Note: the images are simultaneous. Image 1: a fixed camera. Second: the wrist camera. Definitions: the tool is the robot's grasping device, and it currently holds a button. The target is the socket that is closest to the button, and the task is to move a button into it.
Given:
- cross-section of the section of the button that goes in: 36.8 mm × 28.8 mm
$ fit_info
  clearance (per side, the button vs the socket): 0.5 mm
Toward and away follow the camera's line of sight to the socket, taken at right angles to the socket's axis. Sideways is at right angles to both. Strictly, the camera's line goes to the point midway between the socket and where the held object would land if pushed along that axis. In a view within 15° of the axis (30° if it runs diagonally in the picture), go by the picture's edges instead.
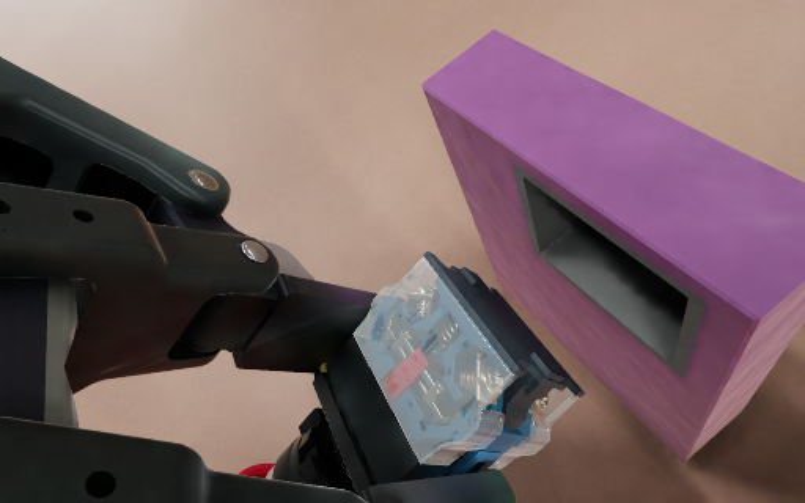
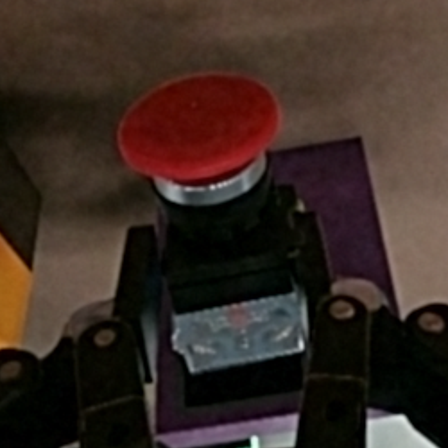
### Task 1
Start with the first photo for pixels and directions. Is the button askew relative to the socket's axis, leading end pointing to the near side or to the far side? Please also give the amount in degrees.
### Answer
near side, 20°
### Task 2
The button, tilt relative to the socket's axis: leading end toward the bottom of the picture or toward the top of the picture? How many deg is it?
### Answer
up, 5°
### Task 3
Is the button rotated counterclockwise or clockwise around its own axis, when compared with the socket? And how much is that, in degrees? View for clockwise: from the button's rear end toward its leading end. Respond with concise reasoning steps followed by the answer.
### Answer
Across its leading end, its midline runs from (469, 268) to (560, 377)
Matched to the socket, that would run from (465, 266) to (563, 378)
So it's rolled about 5° counterclockwise
Answer: counterclockwise, 5°
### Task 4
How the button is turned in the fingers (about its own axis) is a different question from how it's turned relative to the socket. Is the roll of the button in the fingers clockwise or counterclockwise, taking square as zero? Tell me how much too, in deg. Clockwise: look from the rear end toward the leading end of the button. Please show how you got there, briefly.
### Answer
Across its leading end, its midline runs from (469, 268) to (560, 377)
Square in the fingers, that would run from (466, 267) to (562, 378)
So it's rolled about 3° counterclockwise
Answer: counterclockwise, 3°
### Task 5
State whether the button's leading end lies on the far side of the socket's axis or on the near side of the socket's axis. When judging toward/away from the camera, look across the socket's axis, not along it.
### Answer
far side
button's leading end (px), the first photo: (510, 317)
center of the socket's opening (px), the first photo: (597, 270)
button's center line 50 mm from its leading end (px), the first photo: (355, 471)
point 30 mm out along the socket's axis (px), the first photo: (481, 367)
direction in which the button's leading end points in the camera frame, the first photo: [0.65, -0.73, -0.23]
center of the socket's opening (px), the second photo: (241, 349)
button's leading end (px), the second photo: (243, 326)
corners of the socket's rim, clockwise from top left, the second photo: (183, 313), (293, 295), (304, 389), (184, 408)
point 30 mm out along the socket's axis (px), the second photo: (221, 318)
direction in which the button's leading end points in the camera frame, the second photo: [0.11, 0.84, 0.52]
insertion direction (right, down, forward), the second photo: [0.14, 0.60, 0.79]
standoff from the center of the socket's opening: 19.0 mm
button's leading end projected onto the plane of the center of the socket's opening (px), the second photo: (254, 345)
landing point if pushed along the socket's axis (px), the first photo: (580, 259)
